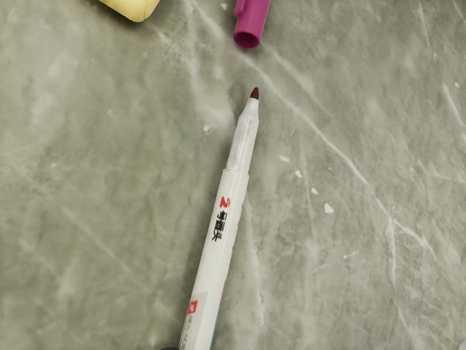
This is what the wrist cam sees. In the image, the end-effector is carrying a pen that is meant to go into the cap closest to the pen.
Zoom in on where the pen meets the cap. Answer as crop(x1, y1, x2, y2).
crop(180, 0, 350, 170)
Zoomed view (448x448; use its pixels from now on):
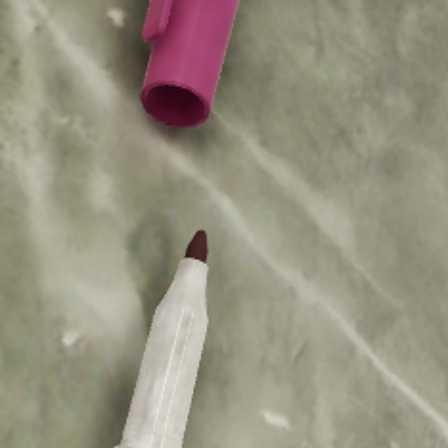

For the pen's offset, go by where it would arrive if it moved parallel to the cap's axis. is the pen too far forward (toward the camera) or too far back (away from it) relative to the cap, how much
too far back, 2 mm

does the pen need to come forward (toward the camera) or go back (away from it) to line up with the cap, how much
forward, 2 mm

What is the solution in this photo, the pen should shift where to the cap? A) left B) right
A

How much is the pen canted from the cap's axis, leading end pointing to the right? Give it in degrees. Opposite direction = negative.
0

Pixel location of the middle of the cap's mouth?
(174, 105)

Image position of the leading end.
(202, 230)

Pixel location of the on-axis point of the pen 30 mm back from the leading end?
(156, 421)

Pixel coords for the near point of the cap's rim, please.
(178, 86)

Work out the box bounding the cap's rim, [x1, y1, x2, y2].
[144, 85, 205, 125]

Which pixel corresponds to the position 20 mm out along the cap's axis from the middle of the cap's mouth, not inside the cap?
(144, 226)

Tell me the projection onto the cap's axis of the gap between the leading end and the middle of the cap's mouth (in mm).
18 mm

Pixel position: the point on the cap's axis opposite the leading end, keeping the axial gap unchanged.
(148, 211)

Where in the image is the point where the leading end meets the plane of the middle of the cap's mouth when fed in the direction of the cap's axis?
(226, 126)
